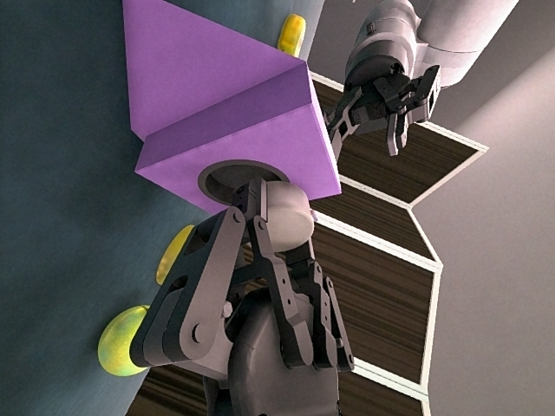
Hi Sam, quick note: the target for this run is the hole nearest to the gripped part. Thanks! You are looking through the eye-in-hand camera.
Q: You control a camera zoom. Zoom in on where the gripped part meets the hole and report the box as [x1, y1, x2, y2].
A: [150, 80, 400, 330]
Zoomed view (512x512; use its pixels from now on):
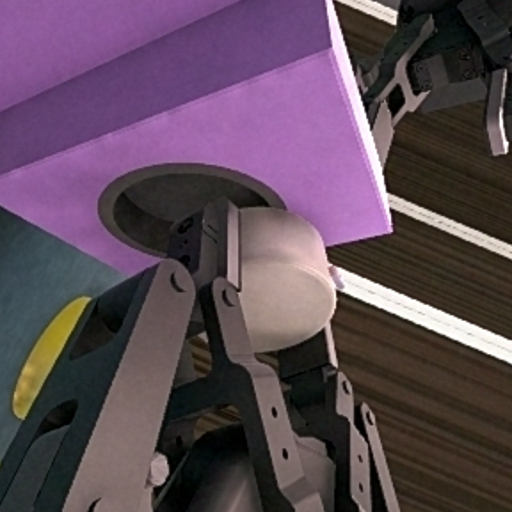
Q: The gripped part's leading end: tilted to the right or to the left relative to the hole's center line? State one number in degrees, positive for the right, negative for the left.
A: -2
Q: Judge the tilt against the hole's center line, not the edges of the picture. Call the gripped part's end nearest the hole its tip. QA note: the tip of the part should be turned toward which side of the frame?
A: Right
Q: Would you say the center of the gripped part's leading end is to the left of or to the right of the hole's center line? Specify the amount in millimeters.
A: right, 23.1 mm
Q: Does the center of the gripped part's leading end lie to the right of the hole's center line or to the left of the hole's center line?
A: right
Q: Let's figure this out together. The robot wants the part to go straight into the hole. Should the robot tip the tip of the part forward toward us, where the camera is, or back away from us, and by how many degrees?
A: Forward toward us, 17 degrees.
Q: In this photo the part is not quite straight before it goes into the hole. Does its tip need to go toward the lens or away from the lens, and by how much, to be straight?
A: Toward the lens, 17°
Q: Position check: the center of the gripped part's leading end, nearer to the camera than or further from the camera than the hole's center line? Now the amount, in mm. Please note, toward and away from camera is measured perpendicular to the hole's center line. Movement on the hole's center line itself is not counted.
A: further, 13.9 mm
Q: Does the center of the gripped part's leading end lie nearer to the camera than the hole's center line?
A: no
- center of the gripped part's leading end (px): [255, 259]
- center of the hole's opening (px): [195, 222]
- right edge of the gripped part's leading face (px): [322, 258]
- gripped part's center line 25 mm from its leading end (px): [260, 310]
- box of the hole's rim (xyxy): [112, 173, 274, 257]
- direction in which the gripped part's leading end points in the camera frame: [-0.08, -0.73, 0.68]
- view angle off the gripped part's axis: 47°
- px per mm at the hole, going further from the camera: 1.4
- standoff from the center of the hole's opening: 8.0 mm
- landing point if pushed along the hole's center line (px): [255, 241]
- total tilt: 17°
